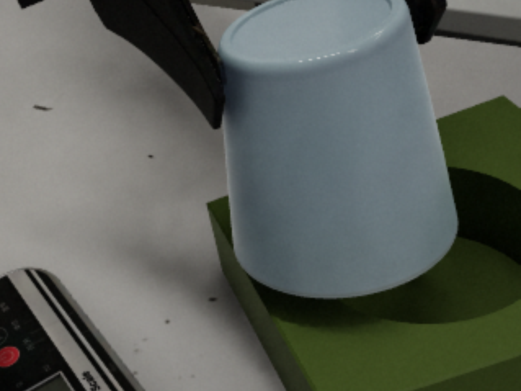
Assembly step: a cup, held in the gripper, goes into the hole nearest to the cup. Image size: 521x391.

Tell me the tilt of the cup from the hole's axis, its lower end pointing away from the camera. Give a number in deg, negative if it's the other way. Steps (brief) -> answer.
If it were straight, the cup would be seen about 47° from end-on
It's seen about 53° from end-on
Its upper end leans 53 - 47 = 6° further from the camera, so its lower end points nearer to the camera
Answer: -6

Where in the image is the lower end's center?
(339, 229)

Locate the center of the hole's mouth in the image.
(421, 238)

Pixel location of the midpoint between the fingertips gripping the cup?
(325, 75)

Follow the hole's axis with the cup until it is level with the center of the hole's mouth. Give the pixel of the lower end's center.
(342, 254)
